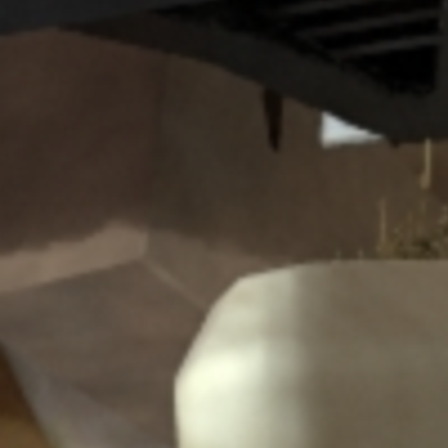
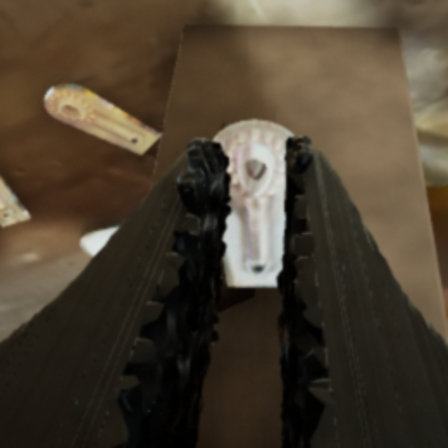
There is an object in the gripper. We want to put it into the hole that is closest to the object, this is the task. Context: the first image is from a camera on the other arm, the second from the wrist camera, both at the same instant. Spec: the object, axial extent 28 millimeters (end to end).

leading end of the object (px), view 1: (323, 116)
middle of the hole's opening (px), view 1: (272, 98)
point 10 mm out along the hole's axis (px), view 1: (340, 80)
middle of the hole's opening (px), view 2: (205, 299)
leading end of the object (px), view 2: (258, 284)
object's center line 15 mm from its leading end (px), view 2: (256, 202)
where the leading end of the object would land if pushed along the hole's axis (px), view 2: (259, 327)
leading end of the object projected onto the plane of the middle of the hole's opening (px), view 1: (251, 135)
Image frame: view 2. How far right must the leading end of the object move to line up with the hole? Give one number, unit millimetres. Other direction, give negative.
-7.5
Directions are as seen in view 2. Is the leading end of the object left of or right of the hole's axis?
right
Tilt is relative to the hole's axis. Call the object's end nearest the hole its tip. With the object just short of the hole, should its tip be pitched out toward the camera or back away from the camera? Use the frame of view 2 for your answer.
Back away from the camera
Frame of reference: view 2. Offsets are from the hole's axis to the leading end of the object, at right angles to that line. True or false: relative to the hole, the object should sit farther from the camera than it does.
True
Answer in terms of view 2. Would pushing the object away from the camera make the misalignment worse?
No
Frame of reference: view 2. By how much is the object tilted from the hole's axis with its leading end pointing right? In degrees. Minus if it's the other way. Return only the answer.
0
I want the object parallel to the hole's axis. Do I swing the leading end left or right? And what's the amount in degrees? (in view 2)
0 deg
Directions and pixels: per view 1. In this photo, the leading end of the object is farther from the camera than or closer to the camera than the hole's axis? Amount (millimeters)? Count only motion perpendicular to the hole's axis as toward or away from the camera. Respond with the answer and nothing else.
8.3 mm closer
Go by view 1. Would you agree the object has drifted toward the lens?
Yes
